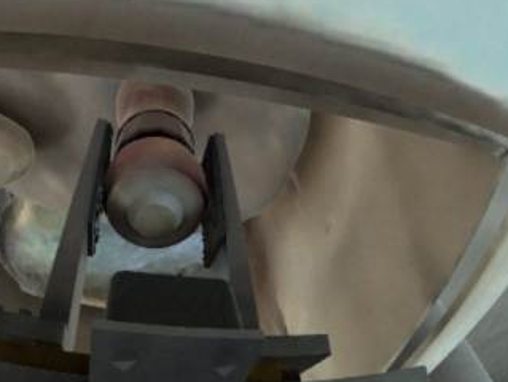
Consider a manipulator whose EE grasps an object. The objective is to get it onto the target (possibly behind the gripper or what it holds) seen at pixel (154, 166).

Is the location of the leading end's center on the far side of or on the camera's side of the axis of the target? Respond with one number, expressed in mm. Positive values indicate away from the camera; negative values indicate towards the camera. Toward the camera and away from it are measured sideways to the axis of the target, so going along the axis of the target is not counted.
5.2

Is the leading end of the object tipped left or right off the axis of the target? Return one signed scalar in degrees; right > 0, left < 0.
-1

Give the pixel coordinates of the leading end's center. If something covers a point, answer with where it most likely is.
(154, 179)

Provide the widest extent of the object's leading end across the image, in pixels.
93

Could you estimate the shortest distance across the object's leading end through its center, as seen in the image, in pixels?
82

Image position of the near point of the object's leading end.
(155, 136)

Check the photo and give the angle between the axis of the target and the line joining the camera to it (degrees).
26

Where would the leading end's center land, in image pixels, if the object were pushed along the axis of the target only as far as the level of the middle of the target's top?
(154, 177)

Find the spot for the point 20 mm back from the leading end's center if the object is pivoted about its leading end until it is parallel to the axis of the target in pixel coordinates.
(154, 205)

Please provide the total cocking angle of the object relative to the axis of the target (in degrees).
1
